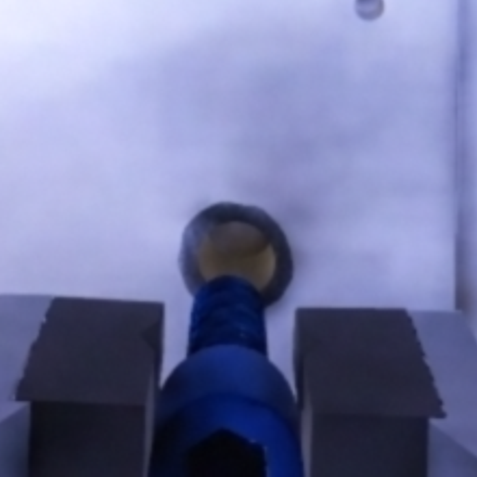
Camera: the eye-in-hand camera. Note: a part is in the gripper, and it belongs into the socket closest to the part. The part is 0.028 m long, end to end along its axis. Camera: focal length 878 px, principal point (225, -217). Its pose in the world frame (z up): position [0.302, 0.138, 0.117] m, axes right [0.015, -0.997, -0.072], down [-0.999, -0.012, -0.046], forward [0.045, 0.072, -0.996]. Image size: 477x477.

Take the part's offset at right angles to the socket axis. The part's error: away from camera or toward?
Away from the camera.
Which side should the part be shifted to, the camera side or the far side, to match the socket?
The camera side, 4 mm.
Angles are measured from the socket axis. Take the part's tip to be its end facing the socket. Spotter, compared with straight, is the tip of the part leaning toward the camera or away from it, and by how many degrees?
Away from the camera, 5°
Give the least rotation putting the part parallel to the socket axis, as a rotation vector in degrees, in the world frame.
[-4, -5, 0]
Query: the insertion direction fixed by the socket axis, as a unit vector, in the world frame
[0.00, 0.00, -1.00]
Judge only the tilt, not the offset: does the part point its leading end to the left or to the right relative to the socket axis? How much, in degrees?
3° left
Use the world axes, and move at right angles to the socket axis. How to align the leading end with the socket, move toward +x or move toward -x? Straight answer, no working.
+x
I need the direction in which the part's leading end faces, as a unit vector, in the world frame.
[-0.09, 0.06, -0.99]
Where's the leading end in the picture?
(227, 312)
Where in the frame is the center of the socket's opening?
(236, 261)
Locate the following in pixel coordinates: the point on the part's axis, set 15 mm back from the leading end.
(226, 387)
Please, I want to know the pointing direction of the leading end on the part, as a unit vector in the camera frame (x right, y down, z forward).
[0.01, 0.13, 0.99]
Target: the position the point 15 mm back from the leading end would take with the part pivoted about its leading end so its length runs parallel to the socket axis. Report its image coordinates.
(216, 401)
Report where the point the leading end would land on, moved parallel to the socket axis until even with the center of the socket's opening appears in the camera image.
(229, 297)
